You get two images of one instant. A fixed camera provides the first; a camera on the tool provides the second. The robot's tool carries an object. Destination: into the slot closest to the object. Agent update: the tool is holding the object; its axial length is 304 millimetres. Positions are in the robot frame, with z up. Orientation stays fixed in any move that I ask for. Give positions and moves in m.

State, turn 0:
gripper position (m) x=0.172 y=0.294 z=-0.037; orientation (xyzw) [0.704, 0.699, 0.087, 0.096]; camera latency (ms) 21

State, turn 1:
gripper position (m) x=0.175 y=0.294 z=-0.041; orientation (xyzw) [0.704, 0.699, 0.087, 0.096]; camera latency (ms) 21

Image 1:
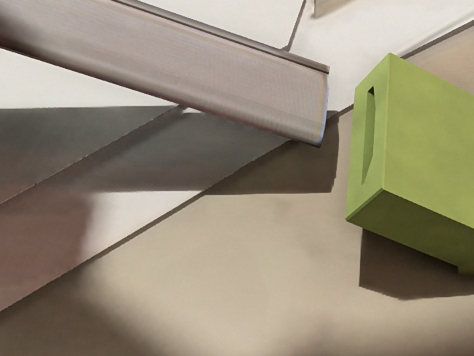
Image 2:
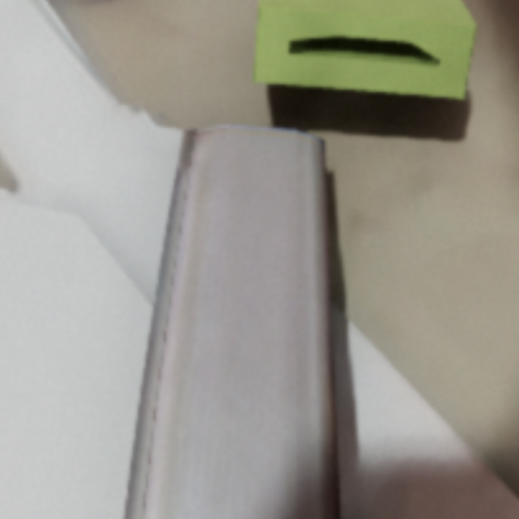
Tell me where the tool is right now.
x=0.175 y=0.294 z=-0.041
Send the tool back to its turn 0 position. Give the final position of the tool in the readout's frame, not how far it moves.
x=0.172 y=0.294 z=-0.037
